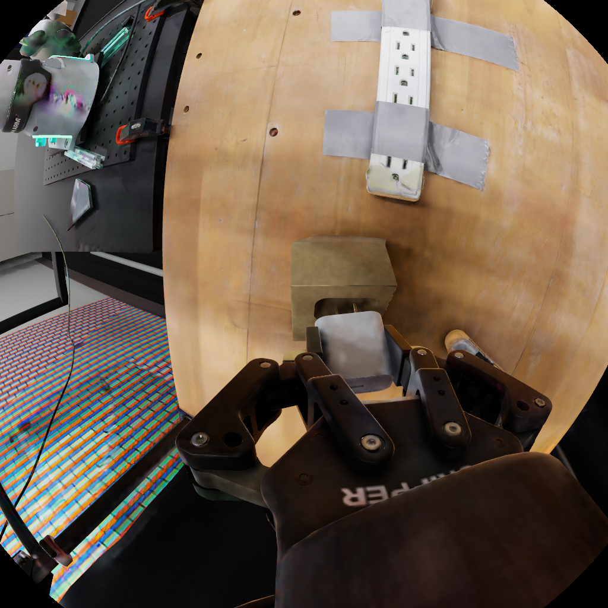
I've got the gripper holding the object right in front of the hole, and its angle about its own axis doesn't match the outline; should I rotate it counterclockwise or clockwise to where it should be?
Rotate it 9° clockwise.
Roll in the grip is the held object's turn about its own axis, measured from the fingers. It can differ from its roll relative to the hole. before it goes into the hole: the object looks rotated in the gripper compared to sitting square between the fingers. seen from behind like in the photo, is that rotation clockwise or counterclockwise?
counterclockwise
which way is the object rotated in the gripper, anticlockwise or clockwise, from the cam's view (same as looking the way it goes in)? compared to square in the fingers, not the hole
anticlockwise
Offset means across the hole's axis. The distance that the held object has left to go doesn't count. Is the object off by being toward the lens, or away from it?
Toward the lens, 6.3 mm.
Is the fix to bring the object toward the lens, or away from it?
Away from the lens, 6.3 mm.
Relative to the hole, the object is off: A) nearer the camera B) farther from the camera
A
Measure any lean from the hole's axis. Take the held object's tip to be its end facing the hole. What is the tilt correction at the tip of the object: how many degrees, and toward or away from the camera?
3° toward the camera
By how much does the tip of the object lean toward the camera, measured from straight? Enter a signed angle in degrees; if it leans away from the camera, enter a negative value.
-3°
